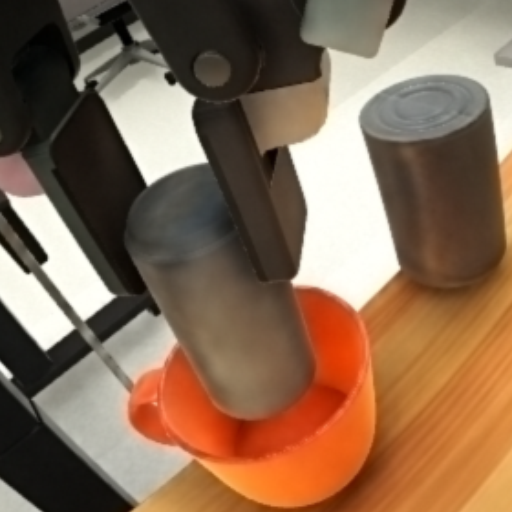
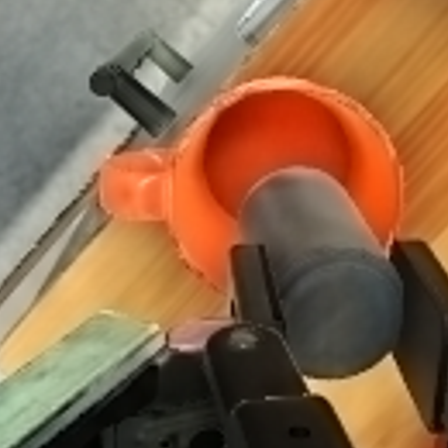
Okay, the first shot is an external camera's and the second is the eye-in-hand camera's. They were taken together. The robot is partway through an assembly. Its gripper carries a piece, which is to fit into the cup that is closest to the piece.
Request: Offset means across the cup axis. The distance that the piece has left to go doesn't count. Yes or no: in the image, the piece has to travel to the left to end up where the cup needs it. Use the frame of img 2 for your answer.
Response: Yes
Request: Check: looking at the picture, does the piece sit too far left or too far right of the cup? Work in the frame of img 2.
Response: Too far right
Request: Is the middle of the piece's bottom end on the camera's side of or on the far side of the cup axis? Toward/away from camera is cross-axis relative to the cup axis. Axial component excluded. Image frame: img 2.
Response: far side
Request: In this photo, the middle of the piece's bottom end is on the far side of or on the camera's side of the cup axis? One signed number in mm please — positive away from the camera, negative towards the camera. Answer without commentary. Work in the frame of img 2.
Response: 5.1
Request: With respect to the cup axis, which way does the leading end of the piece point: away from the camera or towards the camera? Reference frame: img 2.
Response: towards
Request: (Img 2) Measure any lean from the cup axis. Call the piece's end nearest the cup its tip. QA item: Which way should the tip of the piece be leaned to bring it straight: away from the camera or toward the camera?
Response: The tip should be leaned 2° away from the camera.
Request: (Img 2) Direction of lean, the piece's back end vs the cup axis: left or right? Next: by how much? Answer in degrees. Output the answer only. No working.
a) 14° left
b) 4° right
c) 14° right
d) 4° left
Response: b
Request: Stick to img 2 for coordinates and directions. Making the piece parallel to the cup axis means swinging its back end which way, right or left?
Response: left
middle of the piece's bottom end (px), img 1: (261, 373)
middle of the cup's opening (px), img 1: (257, 363)
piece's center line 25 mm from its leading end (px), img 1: (232, 306)
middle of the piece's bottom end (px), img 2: (295, 222)
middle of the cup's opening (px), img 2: (285, 201)
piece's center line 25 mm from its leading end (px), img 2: (312, 261)
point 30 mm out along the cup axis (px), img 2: (293, 243)
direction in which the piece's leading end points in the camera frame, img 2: [-0.05, -0.28, 0.96]
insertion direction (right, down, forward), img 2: [0.03, -0.26, 0.97]
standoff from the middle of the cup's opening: 2.0 mm
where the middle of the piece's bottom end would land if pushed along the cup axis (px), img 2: (295, 219)
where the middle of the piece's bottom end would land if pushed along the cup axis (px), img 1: (263, 377)
